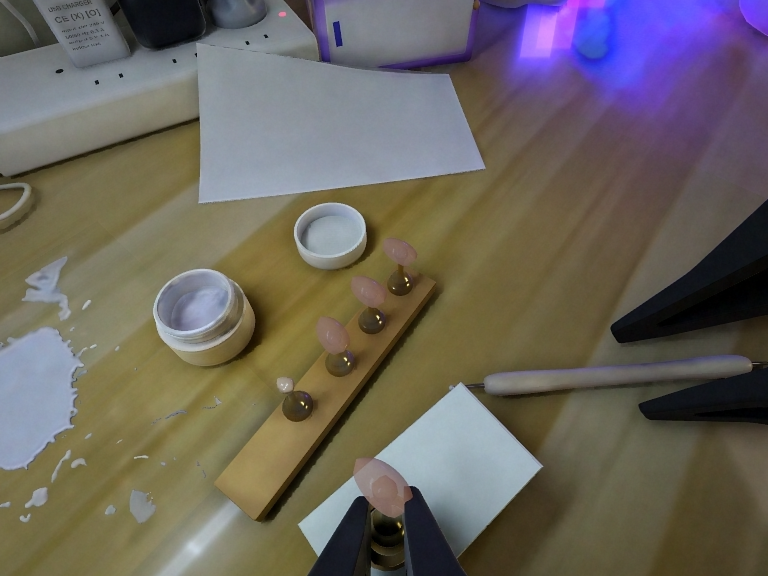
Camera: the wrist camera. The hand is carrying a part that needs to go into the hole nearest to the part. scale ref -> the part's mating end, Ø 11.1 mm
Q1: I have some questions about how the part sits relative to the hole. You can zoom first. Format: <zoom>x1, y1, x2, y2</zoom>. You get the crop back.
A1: <zoom>330, 436, 470, 576</zoom>
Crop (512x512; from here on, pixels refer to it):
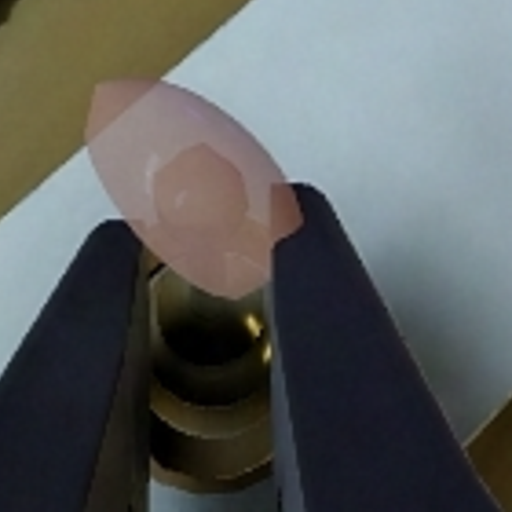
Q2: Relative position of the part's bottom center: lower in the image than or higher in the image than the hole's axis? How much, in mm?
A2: Lower, 0.3 mm
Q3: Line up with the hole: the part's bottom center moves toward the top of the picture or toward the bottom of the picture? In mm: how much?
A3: Up, 0.3 mm
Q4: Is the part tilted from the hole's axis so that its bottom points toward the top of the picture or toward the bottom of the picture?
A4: Down
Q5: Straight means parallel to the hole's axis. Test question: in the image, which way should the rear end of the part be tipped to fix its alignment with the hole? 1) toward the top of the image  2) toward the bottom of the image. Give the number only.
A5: 2
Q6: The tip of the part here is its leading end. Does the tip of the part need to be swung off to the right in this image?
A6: No.
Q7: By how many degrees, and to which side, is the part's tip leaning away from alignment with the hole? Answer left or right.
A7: 1.9 degrees, right
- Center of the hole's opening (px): [208, 346]
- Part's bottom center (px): [214, 347]
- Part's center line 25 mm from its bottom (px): [198, 177]
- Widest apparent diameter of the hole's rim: 255 px
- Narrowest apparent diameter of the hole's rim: 222 px
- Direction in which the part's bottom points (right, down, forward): [0.04, 0.76, 0.65]
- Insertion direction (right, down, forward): [0.01, 0.54, 0.84]
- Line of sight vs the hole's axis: 3.2°
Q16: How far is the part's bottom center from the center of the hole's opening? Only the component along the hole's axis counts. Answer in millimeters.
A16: Hard to tell from nearly end-on: probably 1 to 15 mm. A look from the side would help.
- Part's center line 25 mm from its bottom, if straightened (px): [214, 317]
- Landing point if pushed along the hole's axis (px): [214, 350]
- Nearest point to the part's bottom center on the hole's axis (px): [208, 343]
